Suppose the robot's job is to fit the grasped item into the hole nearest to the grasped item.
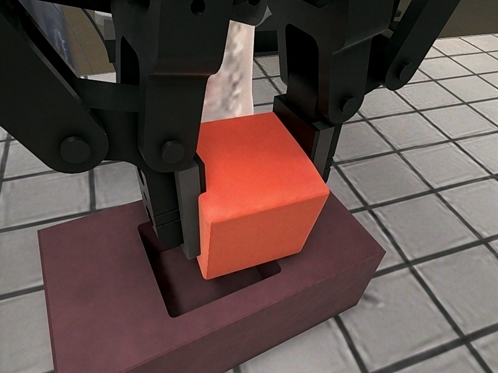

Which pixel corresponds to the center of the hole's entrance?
x=206, y=247

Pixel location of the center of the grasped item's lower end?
x=237, y=223

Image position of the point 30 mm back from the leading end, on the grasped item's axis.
x=247, y=168

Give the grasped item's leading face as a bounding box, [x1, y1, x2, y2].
[176, 176, 301, 282]

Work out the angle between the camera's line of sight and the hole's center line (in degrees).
36°

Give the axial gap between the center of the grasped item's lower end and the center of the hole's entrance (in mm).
3.7 mm

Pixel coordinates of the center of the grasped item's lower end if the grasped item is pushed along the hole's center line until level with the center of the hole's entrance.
x=236, y=229

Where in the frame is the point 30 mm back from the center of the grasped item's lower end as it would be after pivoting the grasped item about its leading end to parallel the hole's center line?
x=240, y=159

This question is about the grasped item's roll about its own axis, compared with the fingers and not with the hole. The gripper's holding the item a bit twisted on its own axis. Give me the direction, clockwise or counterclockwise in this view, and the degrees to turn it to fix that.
Counterclockwise, 7°

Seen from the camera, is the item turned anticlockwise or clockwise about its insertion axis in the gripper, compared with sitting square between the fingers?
Clockwise

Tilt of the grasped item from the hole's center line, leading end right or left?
Left

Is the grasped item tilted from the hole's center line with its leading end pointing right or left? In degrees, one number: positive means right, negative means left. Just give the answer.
-4

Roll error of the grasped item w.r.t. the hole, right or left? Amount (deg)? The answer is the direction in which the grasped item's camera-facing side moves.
Left, 5°

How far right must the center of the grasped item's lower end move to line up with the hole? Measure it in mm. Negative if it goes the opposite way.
-10.7

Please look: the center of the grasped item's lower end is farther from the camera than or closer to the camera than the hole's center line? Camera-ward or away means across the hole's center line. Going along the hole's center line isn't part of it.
Farther

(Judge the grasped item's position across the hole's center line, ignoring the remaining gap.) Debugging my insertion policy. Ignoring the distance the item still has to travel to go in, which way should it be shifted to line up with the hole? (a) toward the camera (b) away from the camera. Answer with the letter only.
a

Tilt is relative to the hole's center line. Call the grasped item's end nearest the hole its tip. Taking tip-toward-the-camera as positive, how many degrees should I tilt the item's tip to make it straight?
7 degrees

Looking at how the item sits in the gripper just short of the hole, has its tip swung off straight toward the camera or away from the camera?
Its tip has swung 7° away from the camera.

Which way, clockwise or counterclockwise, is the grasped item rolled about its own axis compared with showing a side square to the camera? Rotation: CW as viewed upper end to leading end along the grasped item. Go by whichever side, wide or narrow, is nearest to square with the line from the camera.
Counterclockwise
